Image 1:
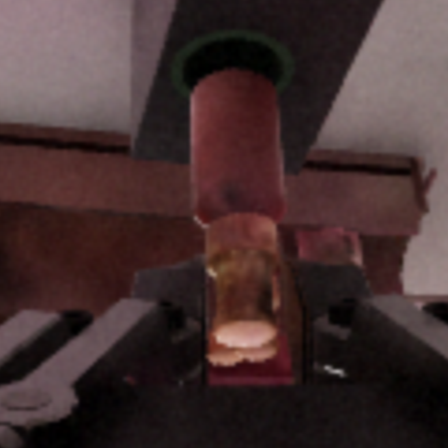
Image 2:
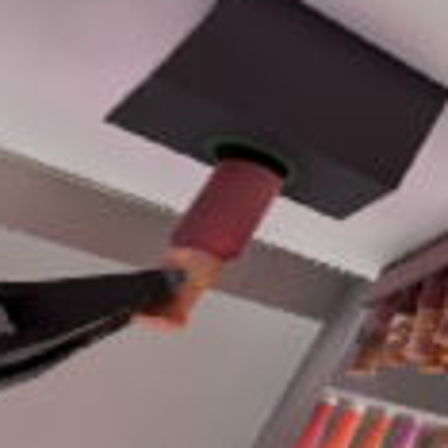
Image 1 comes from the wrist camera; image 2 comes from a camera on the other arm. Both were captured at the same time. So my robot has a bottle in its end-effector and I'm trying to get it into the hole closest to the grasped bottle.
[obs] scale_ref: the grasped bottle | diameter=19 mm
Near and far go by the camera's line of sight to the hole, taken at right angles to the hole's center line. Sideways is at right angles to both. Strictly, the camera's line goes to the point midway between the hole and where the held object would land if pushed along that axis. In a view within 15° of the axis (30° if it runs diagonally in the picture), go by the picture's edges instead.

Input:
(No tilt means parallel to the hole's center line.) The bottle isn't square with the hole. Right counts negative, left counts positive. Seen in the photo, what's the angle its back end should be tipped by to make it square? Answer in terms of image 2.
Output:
3°
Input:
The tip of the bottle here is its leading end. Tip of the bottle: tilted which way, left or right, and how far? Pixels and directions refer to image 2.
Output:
3° to the left
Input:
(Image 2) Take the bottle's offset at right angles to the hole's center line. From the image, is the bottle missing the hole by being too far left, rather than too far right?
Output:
No
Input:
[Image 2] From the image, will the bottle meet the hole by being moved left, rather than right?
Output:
Yes
